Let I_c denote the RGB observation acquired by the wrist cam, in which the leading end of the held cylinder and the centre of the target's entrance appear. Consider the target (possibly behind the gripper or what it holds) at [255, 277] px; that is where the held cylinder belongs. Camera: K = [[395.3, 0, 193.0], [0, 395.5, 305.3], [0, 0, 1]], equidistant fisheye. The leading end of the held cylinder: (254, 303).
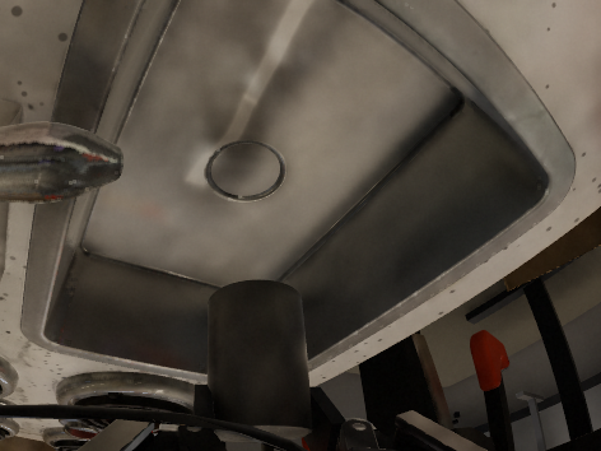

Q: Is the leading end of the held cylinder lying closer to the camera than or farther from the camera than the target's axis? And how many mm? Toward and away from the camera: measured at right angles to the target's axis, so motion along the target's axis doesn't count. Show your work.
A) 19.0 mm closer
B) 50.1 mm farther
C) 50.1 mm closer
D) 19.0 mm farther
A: Leading end at (254, 303), target at (255, 277)
Gap along the axis ≈ 1.7 mm
Pushed straight in, it lands at (254, 300)
Its miss has a component of 23.5 px farther from the camera
Scale that way ≈ 1.24 px/mm
Offset = 23.5 / 1.24 = 19.0 mm
=> D
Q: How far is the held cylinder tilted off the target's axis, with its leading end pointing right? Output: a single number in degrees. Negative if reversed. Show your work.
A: Leading end at (254, 303)
50 mm back along its center line: (258, 411)
If it were straight, that would be at (260, 409)
The difference has a component of 2.2 px left
At about 2.44 px/mm, that's 2.2 / 2.44 = 0.9 mm
Its rear end leans asin(0.9 / 50) = 1° that way, so its leading end points right
=> 1
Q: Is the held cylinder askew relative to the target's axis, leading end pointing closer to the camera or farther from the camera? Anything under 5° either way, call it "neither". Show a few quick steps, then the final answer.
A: Leading end at (254, 303)
50 mm back along its center line: (258, 411)
If it were straight, that would be at (260, 409)
The difference has a component of 2.0 px farther from the camera
At about 0.67 px/mm, that's 2.0 / 0.67 = 3.0 mm
Its rear end leans asin(3.0 / 50) = 3° that way, so its leading end points closer to the camera
=> neither
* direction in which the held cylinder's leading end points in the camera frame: [0.03, -0.88, 0.47]
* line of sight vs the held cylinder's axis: 62°
